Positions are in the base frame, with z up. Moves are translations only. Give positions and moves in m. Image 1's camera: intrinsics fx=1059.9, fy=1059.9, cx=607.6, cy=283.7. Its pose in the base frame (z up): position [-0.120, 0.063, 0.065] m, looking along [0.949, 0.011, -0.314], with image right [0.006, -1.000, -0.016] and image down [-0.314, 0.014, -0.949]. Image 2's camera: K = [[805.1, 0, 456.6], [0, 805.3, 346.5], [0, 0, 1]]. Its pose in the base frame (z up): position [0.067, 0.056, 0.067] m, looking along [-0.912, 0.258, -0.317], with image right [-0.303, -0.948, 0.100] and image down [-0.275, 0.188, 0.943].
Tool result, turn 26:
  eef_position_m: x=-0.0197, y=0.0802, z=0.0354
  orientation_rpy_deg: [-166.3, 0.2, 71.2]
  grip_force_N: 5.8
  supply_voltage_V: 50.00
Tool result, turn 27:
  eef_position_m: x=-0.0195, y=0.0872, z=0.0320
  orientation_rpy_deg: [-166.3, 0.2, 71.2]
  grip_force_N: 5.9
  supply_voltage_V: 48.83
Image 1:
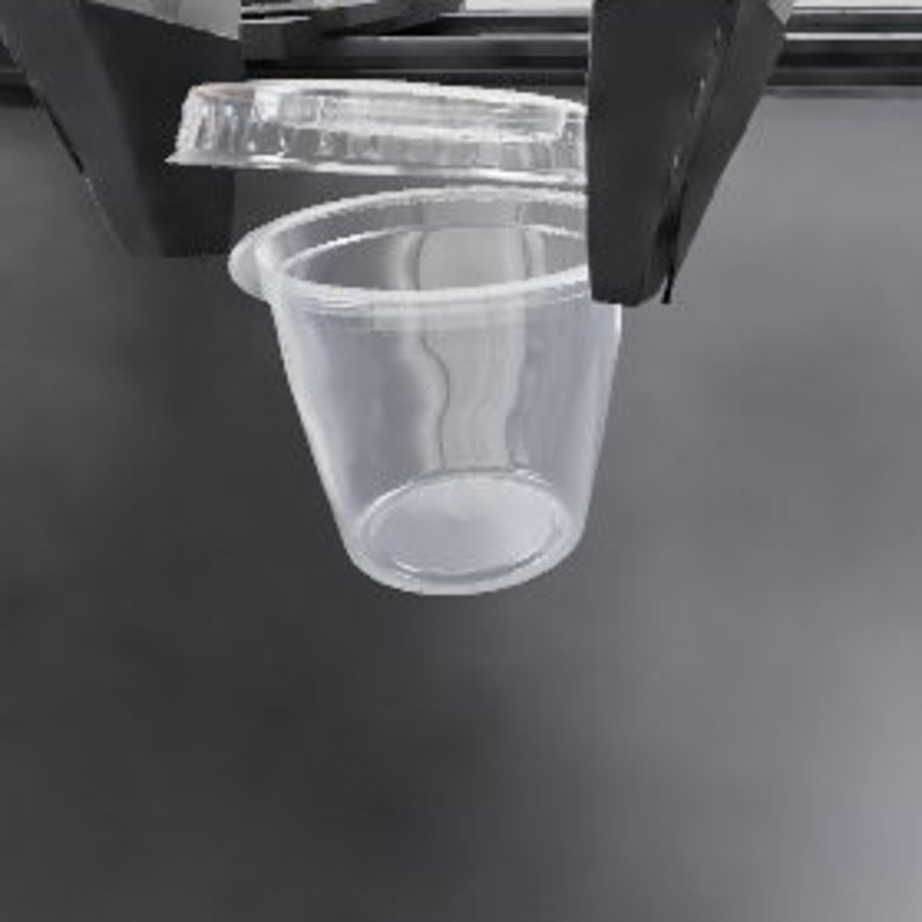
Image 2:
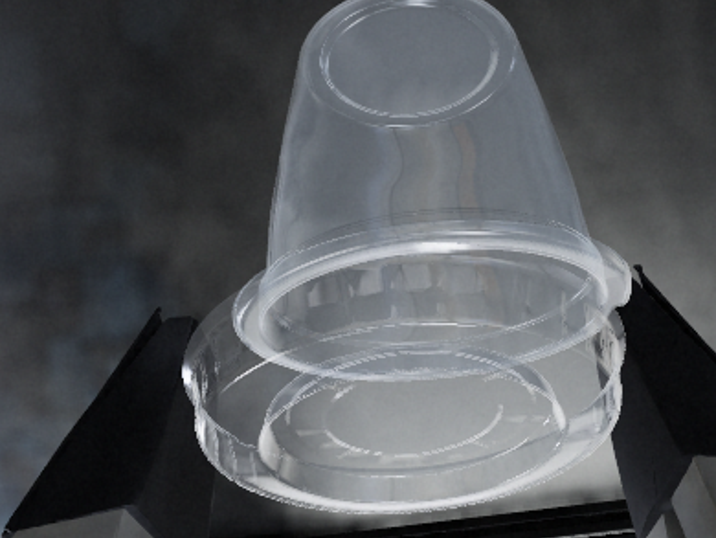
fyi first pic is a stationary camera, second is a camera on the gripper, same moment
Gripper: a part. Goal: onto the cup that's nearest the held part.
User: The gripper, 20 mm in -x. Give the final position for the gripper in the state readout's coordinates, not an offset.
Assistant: x=-0.0395, y=0.0872, z=0.0320
